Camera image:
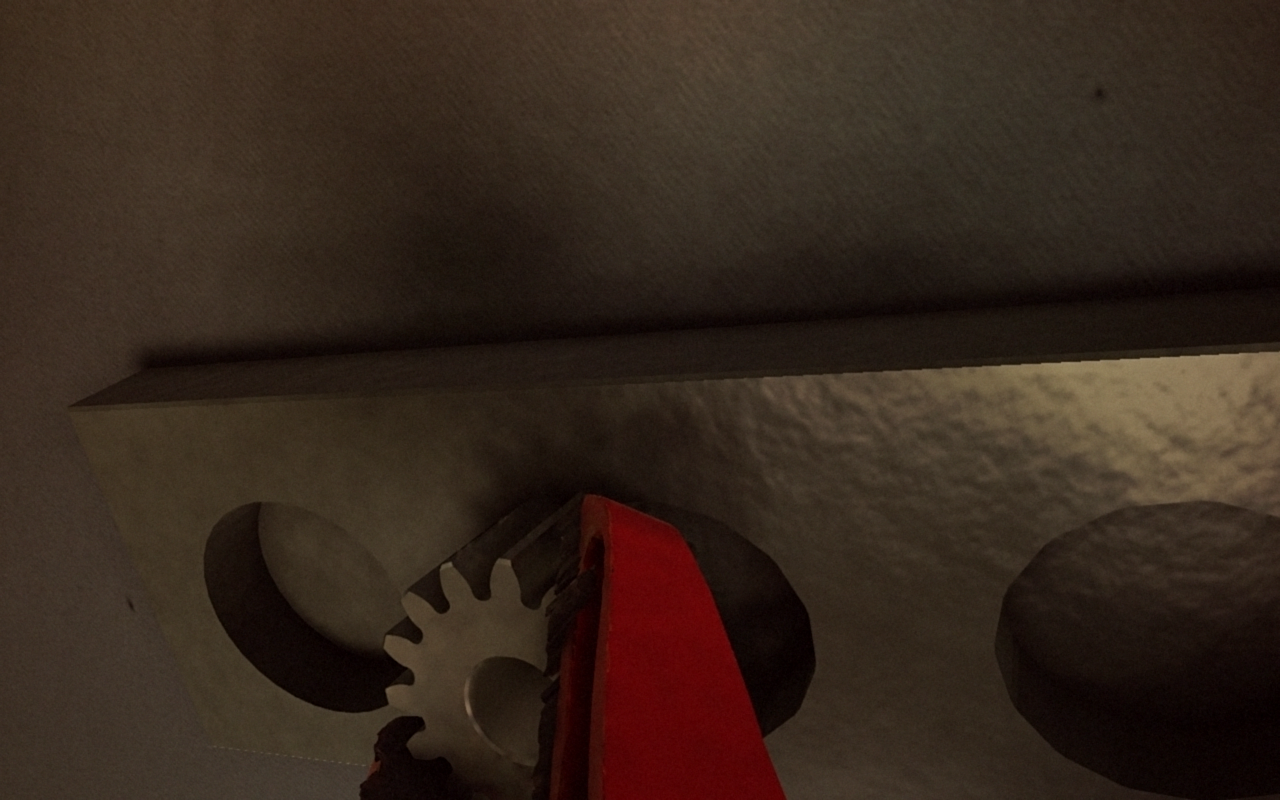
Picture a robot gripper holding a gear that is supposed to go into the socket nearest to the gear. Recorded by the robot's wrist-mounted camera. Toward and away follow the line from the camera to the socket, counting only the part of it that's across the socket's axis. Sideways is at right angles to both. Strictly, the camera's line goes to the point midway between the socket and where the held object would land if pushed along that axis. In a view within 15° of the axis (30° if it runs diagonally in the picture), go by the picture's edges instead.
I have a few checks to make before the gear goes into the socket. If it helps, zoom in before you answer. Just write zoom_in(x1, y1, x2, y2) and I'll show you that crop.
zoom_in(210, 160, 850, 800)
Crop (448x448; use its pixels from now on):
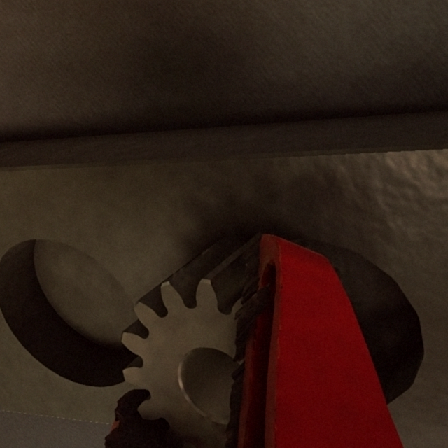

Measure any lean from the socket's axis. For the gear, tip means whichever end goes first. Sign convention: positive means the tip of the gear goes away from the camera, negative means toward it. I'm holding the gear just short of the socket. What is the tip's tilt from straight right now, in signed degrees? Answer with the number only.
5

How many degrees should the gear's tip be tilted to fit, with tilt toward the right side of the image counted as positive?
-6°

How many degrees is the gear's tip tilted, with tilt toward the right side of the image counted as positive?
6°

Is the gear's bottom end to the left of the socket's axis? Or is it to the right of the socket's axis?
Left

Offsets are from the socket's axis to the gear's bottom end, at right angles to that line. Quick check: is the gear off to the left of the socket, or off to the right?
It's off to the left.

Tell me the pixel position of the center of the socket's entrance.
(320, 330)

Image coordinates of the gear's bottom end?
(273, 320)

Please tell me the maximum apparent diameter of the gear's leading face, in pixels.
199 px

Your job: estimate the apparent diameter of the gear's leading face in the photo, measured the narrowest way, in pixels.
156 px

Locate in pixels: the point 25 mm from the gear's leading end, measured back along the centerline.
(215, 385)

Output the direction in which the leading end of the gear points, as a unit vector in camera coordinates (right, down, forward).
[0.39, -0.28, 0.87]

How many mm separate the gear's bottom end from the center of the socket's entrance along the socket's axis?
4.1 mm

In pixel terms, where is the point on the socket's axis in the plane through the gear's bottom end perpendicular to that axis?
(314, 341)

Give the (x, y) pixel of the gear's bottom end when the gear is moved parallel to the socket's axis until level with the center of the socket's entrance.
(280, 309)

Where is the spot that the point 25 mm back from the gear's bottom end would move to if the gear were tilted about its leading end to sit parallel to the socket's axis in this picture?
(222, 400)
